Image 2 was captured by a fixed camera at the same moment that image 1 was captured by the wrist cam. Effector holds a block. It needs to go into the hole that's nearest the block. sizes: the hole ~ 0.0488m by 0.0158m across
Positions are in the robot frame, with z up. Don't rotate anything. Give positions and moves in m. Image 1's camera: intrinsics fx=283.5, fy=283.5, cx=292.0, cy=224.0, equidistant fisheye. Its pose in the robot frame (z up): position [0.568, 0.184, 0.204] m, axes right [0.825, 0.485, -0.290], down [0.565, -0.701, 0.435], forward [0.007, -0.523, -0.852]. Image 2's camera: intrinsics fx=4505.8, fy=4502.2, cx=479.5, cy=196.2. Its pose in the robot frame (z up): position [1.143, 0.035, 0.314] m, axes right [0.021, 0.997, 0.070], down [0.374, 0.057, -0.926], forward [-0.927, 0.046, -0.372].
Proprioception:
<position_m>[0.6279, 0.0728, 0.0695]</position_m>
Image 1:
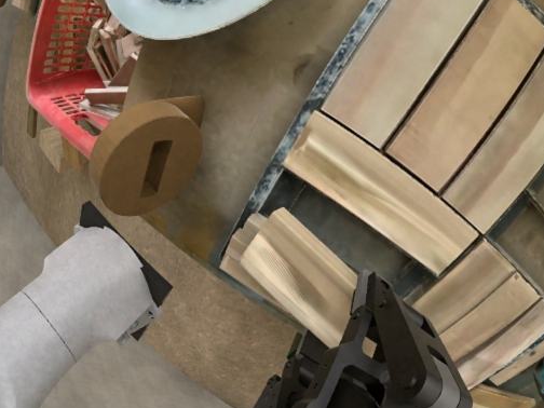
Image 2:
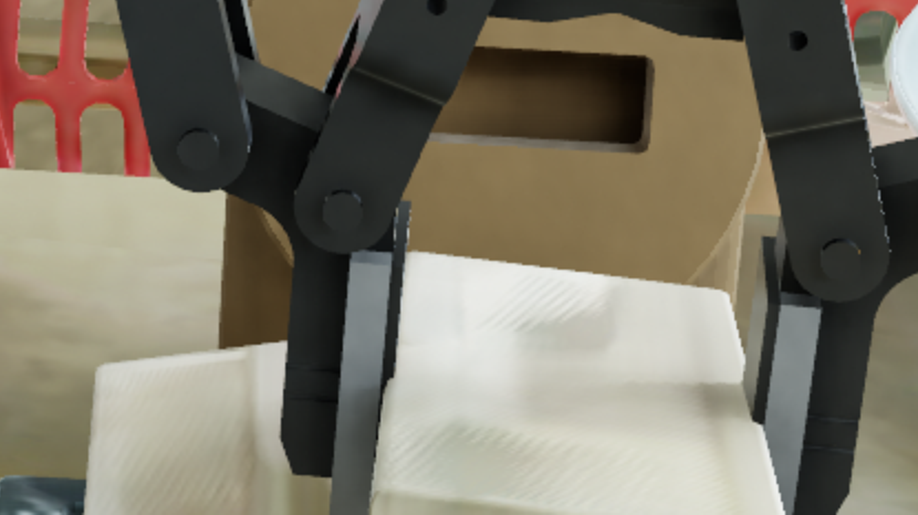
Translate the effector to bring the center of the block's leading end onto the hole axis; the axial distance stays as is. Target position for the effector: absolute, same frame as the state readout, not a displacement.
[0.6215, 0.0664, 0.0923]
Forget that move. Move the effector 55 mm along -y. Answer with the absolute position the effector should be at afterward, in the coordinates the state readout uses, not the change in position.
[0.6279, 0.0178, 0.0695]
